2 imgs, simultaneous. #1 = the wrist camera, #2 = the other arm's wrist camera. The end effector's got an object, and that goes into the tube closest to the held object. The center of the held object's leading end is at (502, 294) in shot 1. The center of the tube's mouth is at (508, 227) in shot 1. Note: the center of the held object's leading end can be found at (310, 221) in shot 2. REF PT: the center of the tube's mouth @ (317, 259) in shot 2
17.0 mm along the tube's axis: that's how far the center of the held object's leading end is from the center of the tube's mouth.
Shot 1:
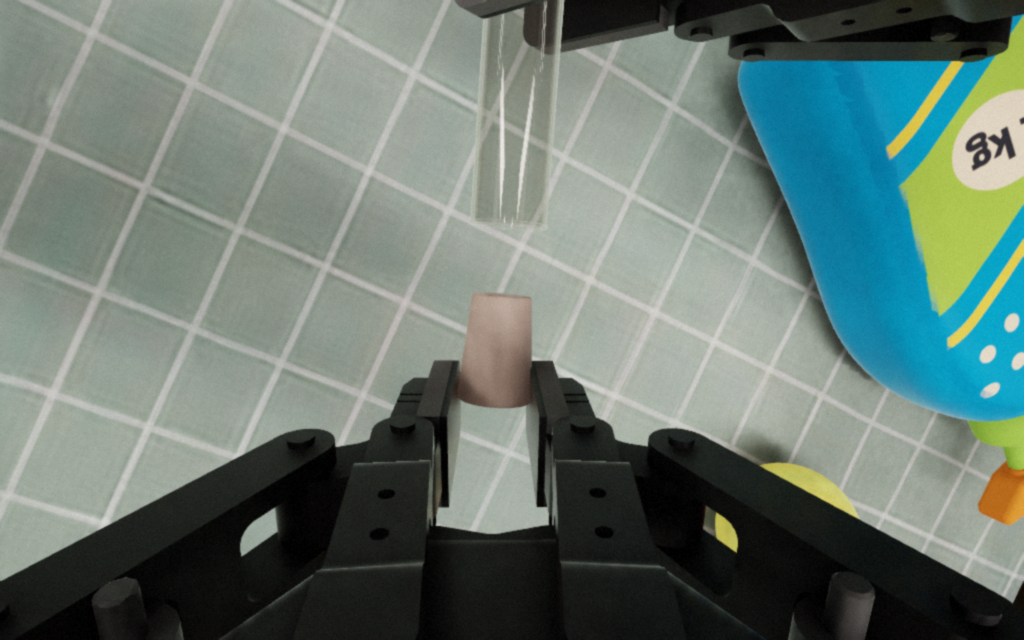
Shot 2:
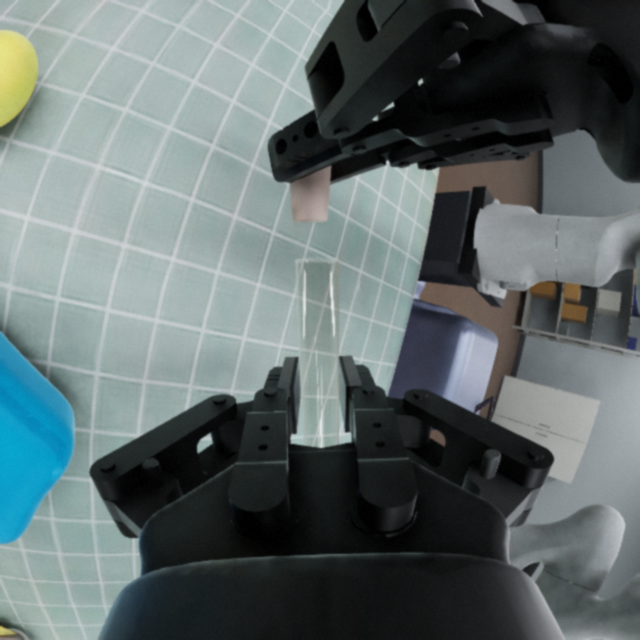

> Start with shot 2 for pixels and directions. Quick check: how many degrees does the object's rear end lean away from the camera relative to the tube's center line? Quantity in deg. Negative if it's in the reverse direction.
0

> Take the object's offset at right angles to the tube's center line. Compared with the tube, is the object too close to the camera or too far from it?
Too far

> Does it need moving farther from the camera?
No.

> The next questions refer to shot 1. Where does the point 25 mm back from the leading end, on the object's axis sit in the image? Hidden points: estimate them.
(495, 389)

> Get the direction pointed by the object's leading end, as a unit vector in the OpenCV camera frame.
[0.08, -0.99, -0.09]

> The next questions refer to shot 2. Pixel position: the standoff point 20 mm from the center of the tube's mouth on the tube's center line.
(316, 214)

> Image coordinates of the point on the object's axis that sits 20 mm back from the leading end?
(309, 177)

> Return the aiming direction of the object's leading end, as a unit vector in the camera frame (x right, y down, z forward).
[0.01, 0.97, 0.24]

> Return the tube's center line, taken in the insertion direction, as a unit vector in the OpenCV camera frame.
[0.02, 0.97, 0.24]

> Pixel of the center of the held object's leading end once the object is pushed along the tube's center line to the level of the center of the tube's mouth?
(310, 258)

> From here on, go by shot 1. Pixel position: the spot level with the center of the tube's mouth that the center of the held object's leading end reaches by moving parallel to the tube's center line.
(506, 228)
